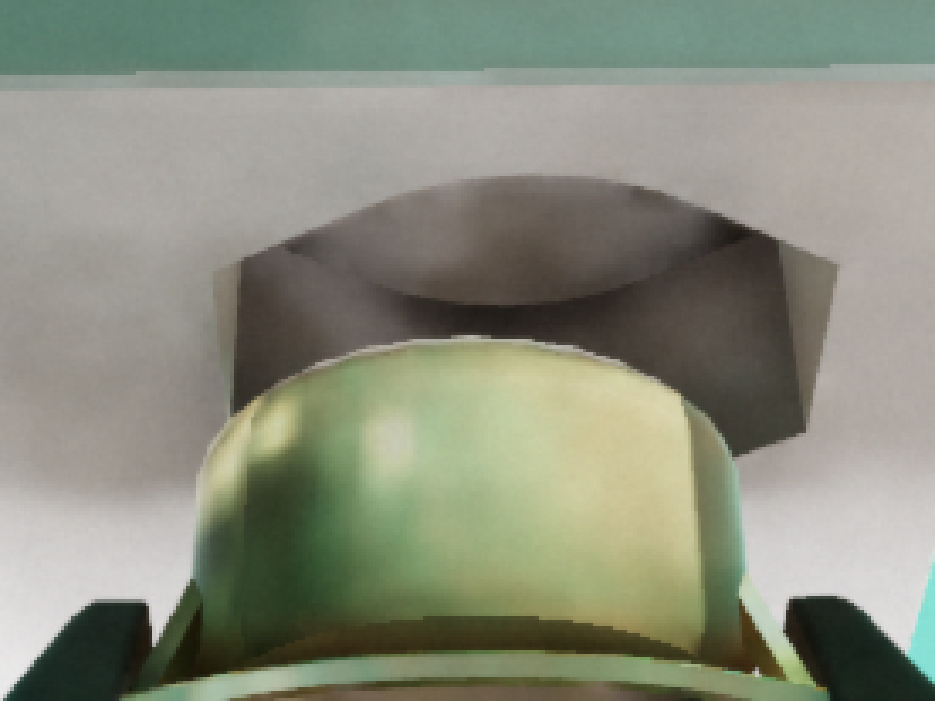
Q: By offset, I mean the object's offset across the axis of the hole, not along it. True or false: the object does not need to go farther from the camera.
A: True
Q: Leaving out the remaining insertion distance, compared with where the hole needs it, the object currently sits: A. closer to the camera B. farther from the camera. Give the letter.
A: B
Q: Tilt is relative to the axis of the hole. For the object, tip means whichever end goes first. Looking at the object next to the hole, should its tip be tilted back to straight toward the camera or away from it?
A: Its tip should be tilted back away from the camera.
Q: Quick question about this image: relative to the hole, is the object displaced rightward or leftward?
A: It's displaced leftward.
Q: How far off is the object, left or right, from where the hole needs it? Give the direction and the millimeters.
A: 3.0 mm left
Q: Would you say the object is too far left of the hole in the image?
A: Yes
